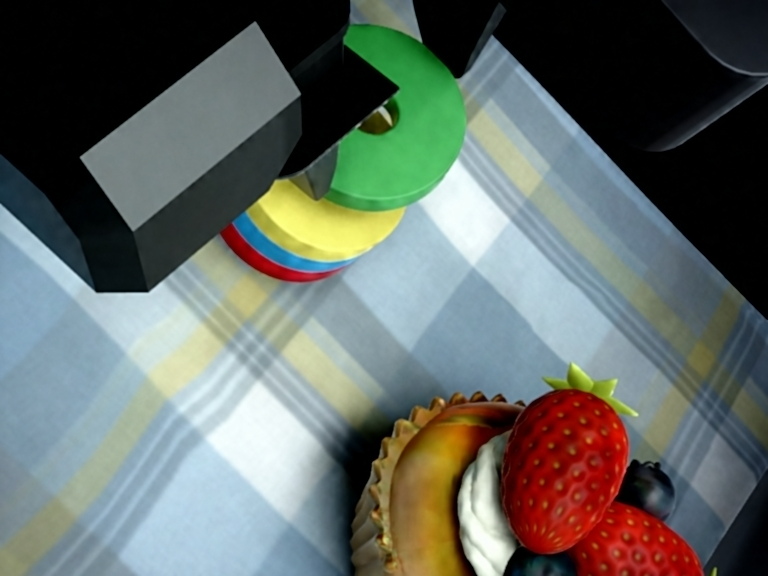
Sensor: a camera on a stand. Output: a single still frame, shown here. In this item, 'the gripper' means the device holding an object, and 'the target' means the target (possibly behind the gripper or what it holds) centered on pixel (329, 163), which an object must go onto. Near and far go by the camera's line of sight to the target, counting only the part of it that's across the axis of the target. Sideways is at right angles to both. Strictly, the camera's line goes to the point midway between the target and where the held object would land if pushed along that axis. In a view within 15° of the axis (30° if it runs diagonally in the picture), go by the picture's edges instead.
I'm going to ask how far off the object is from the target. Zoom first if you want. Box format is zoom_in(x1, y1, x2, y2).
zoom_in(140, 0, 550, 410)
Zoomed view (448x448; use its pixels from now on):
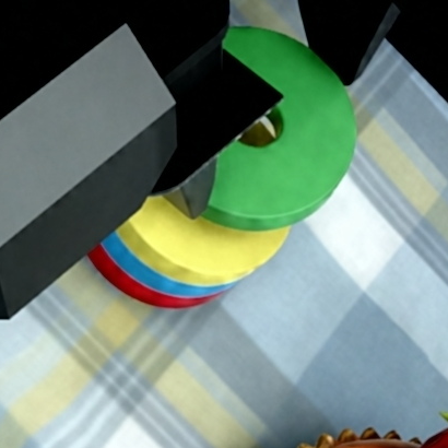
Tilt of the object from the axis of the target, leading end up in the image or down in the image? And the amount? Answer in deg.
Down, 10°
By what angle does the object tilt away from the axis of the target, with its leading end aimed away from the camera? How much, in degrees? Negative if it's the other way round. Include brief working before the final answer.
Leading end at (247, 135)
10 mm back along its center line: (256, 115)
If it were straight, that would be at (268, 116)
The difference has a component of 7.5 px closer to the camera
At about 3.82 px/mm, that's 7.5 / 3.82 = 2.0 mm
Its rear end leans asin(2.0 / 10) = 12° that way, so its leading end points farther from the camera
=> 12
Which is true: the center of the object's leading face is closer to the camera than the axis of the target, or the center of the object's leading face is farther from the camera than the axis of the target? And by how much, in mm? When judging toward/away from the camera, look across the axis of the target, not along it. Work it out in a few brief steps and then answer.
Leading end at (247, 135), target at (206, 178)
Gap along the axis ≈ 11.5 mm
Pushed straight on, it lands at (223, 157)
Its miss has a component of 26.9 px farther from the camera
Scale that way ≈ 3.75 px/mm
Offset = 26.9 / 3.75 = 7.2 mm
=> Farther, 7.2 mm
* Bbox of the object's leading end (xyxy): [144, 43, 347, 232]
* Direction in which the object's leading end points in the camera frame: [-0.21, 0.31, 0.93]
